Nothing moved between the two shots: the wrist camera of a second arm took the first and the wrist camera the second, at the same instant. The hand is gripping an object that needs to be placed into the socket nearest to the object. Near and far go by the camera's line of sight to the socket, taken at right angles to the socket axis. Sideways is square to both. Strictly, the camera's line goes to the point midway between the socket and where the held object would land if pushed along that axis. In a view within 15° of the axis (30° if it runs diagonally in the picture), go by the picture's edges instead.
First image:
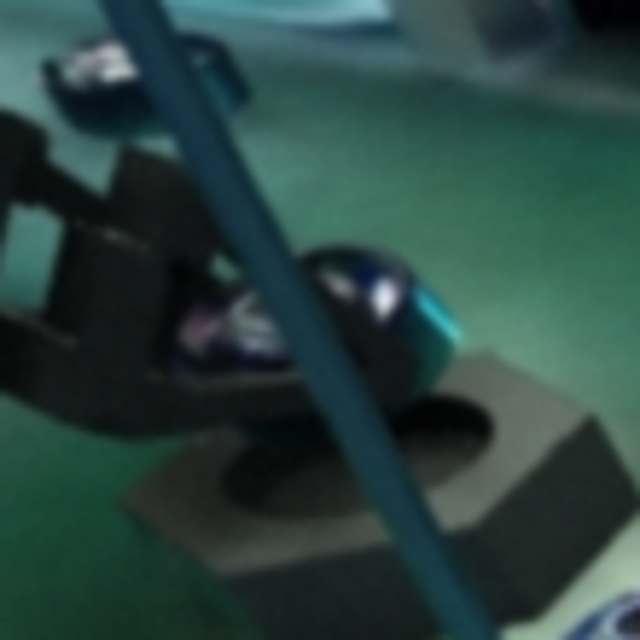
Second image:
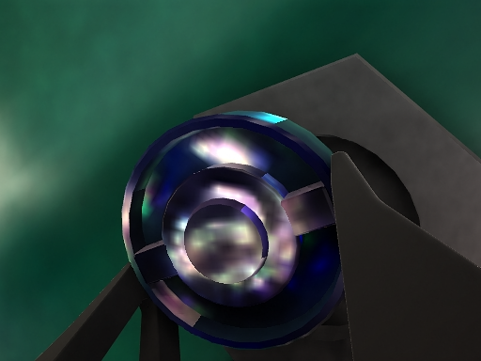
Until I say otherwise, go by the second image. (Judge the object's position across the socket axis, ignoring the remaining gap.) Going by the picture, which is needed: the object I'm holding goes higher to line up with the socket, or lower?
lower
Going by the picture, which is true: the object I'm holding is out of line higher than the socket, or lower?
higher
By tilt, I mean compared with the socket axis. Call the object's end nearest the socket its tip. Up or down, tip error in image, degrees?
Up 11.3°
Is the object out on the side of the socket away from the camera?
Yes
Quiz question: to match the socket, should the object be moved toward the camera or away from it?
Toward it
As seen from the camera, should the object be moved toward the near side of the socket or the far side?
near
